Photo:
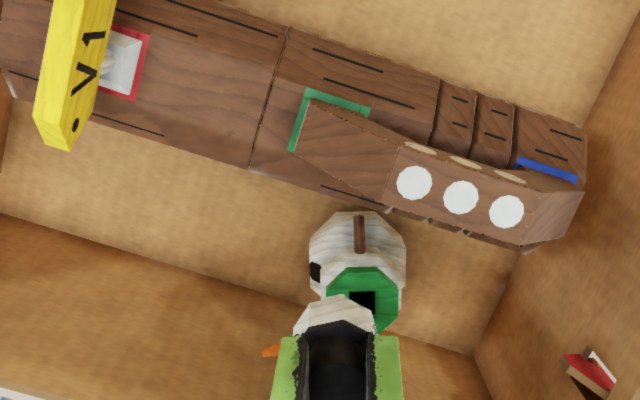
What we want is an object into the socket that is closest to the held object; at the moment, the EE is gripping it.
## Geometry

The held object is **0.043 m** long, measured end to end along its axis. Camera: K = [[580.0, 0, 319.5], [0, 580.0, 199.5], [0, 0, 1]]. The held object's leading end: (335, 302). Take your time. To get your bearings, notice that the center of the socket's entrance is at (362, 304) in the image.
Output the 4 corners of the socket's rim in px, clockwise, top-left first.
(347, 291), (377, 291), (377, 317), (347, 318)

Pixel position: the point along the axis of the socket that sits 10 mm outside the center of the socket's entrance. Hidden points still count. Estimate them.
(364, 319)

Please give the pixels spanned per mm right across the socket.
2.9

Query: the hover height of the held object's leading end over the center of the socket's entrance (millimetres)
8

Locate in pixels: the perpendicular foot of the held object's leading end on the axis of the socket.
(364, 317)

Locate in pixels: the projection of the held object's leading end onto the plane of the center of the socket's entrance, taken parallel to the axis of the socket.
(335, 290)

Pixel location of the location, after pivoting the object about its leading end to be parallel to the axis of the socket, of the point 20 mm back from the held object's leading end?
(336, 334)

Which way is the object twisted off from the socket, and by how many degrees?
Counterclockwise, 13°

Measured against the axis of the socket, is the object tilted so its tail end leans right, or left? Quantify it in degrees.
1° left

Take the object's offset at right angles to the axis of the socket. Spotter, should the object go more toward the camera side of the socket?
No

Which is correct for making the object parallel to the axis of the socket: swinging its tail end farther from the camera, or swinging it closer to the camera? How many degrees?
4° closer

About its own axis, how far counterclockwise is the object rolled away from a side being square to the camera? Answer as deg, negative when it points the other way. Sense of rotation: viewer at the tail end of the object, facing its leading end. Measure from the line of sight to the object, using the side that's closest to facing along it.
13

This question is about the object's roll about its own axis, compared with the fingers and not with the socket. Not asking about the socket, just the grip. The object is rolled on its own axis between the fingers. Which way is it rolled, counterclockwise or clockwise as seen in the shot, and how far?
Counterclockwise, 14°

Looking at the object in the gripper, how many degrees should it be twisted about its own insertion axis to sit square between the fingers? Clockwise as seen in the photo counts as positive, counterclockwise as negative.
14°

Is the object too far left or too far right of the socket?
left

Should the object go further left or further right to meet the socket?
right
